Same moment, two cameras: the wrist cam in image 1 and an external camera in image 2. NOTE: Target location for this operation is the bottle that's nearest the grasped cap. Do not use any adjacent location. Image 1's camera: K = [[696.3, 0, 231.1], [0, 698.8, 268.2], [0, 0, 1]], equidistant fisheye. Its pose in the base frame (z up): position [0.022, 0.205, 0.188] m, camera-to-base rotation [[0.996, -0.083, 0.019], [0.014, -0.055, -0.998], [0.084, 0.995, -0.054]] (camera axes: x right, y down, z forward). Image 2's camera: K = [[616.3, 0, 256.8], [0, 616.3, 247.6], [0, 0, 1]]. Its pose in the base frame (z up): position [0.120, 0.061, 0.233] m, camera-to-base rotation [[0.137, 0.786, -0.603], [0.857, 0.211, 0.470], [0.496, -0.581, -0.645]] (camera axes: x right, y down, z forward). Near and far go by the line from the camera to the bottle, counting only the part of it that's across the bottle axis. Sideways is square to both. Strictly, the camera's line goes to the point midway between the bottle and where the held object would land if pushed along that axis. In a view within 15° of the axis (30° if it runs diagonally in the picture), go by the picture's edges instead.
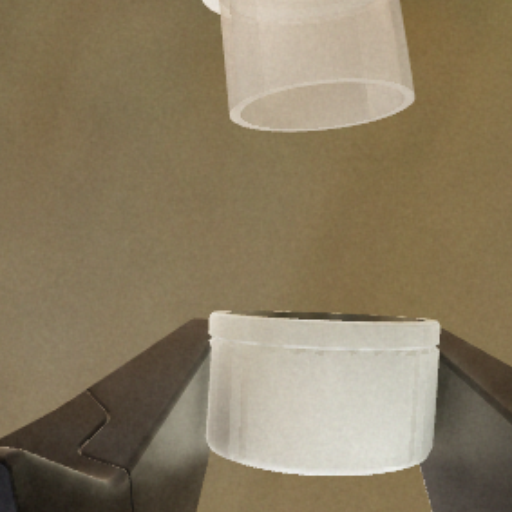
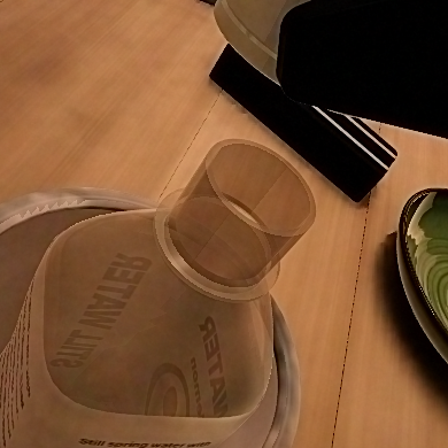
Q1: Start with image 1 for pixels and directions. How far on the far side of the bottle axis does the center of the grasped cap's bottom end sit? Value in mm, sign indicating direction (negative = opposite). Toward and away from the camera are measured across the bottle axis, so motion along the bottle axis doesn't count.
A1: 8.0
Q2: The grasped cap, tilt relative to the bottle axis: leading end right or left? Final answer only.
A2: Right
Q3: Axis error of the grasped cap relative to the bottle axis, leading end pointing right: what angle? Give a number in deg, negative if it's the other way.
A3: 7
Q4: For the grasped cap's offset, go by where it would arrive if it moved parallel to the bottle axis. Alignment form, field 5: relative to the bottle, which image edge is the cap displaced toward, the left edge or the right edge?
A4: Left edge
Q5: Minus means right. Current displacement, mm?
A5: 2.5 mm
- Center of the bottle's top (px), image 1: (322, 108)
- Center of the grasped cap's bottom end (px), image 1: (325, 316)
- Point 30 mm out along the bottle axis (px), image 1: (345, 336)
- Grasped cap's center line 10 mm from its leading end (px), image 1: (321, 386)
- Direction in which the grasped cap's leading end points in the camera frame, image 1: [0.04, -1.00, 0.03]
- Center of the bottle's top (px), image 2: (263, 185)
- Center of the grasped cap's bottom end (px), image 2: (303, 57)
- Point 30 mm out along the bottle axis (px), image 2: (354, 66)
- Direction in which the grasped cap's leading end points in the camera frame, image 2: [-0.45, 0.68, 0.58]
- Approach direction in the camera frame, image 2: [-0.50, 0.58, 0.64]
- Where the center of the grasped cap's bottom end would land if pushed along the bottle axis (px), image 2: (225, 169)
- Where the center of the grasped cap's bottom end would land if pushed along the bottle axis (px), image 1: (306, 124)
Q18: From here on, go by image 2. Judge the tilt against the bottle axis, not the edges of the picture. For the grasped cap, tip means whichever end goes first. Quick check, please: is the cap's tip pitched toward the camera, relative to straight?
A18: Yes
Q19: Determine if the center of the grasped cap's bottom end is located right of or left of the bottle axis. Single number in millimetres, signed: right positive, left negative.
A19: -7.6
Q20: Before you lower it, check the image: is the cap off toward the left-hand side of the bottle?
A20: Yes
